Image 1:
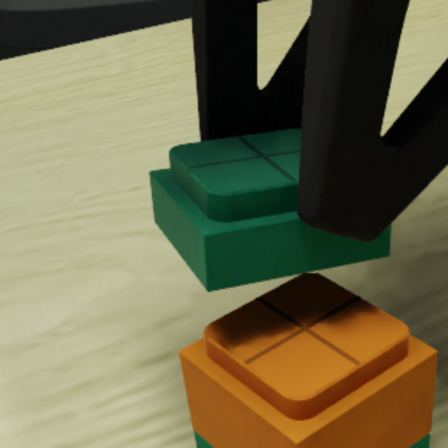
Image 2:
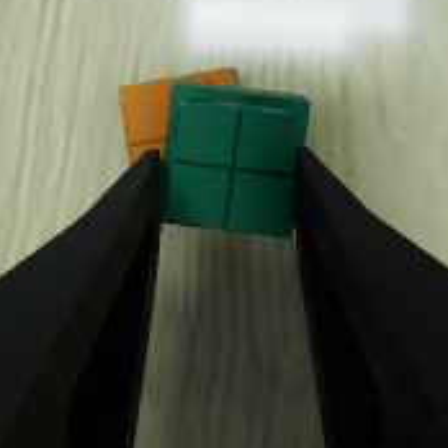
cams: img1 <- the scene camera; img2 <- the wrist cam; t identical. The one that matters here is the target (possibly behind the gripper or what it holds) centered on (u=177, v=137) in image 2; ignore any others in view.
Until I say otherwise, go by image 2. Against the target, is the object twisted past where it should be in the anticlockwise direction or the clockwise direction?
clockwise

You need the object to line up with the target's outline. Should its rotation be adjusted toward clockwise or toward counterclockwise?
It should be adjusted toward counterclockwise.

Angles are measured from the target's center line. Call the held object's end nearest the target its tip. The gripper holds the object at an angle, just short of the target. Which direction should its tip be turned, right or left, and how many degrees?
Right, 6 degrees

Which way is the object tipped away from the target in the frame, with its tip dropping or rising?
rising

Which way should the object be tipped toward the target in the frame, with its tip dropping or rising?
dropping

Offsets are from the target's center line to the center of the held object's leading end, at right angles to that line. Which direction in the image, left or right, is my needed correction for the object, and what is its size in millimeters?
Left, 15.5 mm

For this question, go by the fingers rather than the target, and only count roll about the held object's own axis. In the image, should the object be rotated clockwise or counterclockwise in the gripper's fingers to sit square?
counterclockwise

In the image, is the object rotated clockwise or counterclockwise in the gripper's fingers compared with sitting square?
clockwise

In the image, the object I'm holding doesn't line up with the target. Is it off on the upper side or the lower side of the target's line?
lower

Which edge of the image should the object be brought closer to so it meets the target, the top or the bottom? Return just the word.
top
